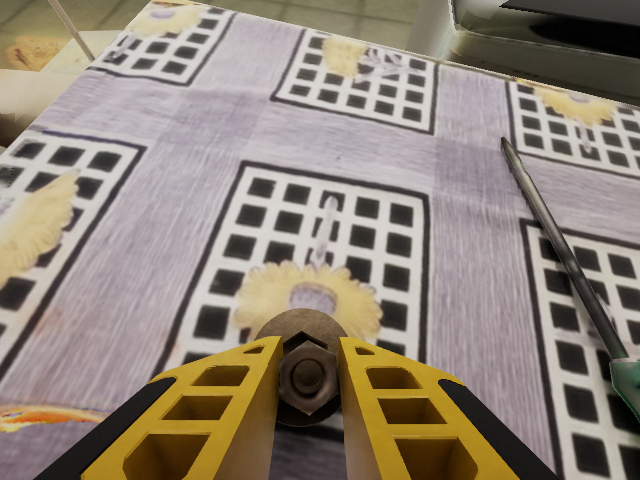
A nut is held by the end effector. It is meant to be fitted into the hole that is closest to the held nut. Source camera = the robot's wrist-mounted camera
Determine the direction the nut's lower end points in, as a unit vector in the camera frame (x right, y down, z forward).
[-0.02, 0.32, 0.95]
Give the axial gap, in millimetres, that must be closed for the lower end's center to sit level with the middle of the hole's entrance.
Unclear from nearly end-on: about 0 to 5 mm. A side view would settle it.
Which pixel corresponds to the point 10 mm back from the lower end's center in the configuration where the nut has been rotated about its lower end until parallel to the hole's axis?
x=309, y=371
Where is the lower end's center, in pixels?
x=308, y=371
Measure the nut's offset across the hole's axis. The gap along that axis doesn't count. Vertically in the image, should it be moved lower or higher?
Higher
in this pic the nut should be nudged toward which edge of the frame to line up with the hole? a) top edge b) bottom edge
a
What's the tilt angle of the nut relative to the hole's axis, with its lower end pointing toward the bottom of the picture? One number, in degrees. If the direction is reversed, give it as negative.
-7
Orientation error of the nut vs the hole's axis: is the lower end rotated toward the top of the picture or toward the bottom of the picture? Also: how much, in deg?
up, 7°
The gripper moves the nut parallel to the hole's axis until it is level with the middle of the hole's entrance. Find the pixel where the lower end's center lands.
x=308, y=371
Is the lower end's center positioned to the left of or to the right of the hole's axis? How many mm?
right, 2.5 mm
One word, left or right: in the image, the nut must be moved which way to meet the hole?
left
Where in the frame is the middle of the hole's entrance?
x=302, y=362
